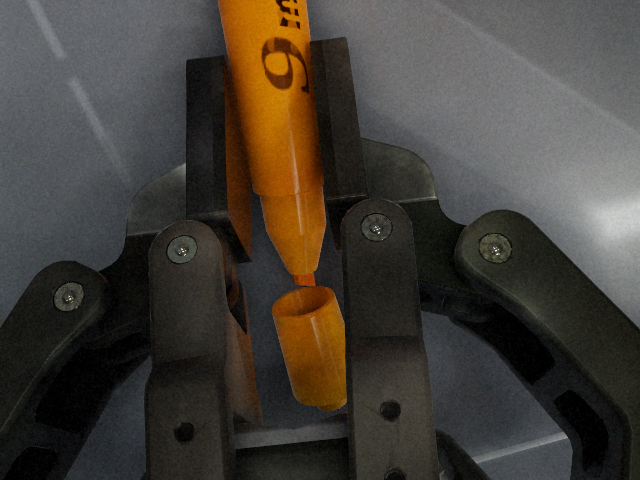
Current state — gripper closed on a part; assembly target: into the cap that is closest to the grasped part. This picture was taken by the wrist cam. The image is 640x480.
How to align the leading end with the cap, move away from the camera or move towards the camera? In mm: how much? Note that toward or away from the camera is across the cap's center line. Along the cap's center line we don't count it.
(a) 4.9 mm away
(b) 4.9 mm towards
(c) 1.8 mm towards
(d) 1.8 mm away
d

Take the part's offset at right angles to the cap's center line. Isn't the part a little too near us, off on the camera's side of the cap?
Yes
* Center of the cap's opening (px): [302, 301]
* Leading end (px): [307, 287]
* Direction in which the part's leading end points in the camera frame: [0.13, 0.92, 0.37]
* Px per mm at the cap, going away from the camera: 1.8
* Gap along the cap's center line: 4.1 mm
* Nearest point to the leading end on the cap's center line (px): [298, 286]
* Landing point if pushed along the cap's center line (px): [311, 302]
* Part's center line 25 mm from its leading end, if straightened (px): [279, 190]
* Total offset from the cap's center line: 2.7 mm
